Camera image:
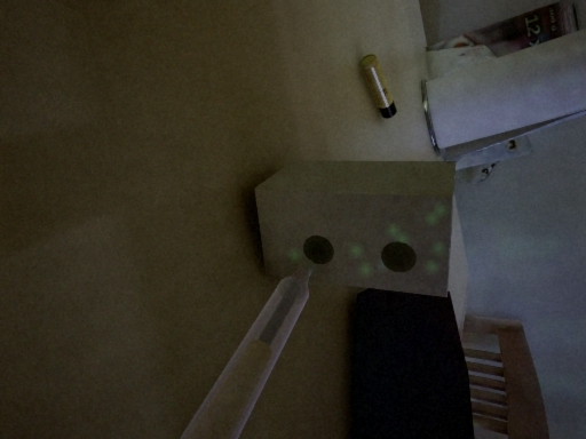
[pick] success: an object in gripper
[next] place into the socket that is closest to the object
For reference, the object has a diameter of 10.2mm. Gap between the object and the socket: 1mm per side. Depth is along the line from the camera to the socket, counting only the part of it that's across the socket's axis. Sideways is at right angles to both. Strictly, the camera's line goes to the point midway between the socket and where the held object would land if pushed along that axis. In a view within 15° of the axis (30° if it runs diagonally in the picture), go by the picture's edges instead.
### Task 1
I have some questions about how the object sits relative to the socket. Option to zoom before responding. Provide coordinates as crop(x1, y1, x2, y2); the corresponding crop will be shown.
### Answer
crop(240, 210, 360, 330)
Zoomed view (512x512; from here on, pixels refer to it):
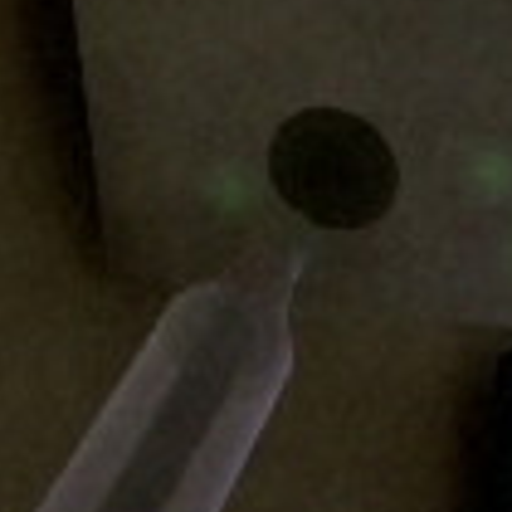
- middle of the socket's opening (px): (332, 169)
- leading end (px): (287, 235)
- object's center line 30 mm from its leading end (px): (162, 456)
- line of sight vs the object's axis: 35°
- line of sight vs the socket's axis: 33°
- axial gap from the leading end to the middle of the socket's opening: 12.9 mm
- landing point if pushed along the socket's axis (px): (335, 166)
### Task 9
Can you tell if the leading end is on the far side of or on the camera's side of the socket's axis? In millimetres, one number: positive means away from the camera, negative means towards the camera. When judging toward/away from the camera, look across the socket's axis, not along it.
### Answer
-0.5
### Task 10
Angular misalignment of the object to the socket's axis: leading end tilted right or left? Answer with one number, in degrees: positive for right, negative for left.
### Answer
-3
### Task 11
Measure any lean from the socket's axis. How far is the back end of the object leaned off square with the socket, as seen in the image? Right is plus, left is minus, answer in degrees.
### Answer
3°
